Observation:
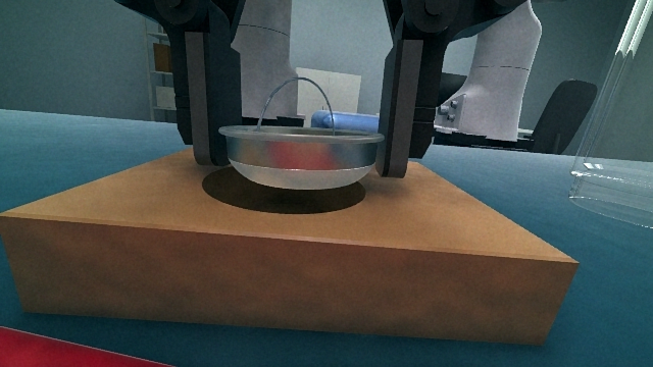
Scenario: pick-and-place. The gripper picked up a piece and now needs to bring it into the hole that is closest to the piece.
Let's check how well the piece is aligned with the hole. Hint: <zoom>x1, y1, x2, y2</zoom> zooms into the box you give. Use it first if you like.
<zoom>100, 0, 410, 310</zoom>
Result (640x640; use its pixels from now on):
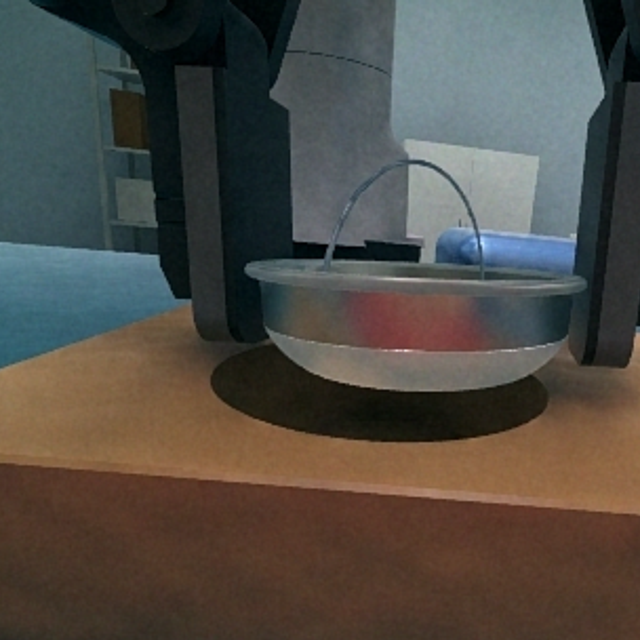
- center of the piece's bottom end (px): (418, 363)
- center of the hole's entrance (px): (388, 375)
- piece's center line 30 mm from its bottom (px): (424, 169)
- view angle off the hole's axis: 73°
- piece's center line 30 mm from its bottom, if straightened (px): (434, 169)

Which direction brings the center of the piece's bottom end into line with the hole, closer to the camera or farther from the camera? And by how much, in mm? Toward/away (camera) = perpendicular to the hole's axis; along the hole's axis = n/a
closer, 1.1 mm

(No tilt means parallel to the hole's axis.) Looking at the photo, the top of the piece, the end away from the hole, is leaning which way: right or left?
left

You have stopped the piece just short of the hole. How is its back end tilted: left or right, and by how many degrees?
Left, 3°
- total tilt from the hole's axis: 4°
